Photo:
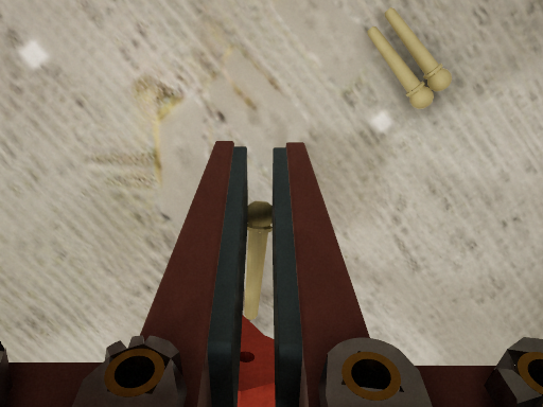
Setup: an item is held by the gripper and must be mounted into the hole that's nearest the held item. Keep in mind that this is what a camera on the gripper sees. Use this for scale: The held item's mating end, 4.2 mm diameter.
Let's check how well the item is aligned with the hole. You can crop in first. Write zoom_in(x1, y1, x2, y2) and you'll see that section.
zoom_in(130, 160, 360, 390)
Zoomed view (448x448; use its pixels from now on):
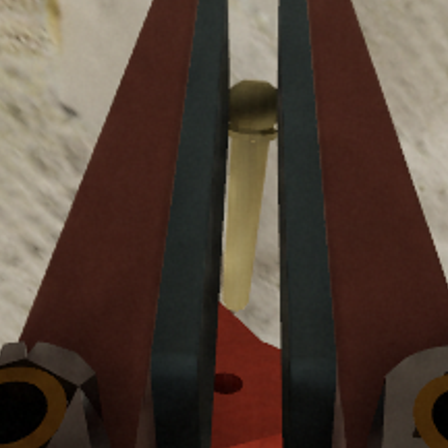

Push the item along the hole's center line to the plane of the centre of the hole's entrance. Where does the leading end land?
[225, 409]

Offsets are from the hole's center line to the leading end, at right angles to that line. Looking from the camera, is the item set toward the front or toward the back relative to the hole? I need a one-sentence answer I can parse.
It is set toward the front.

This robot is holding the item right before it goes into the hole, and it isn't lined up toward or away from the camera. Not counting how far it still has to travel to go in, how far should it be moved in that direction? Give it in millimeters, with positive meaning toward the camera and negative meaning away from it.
-6.0 mm

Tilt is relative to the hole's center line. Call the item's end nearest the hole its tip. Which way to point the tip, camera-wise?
Away from the camera.

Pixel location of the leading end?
[234, 307]

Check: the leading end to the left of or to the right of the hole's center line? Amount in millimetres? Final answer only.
0.4 mm right

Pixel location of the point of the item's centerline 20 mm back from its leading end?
[248, 158]

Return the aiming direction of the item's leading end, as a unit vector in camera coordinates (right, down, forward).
[-0.09, 0.98, 0.16]

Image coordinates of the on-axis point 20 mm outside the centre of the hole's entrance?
[236, 254]

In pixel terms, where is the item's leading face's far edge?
[235, 301]

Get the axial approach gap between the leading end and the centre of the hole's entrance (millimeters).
15.5

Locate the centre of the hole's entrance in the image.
[224, 383]
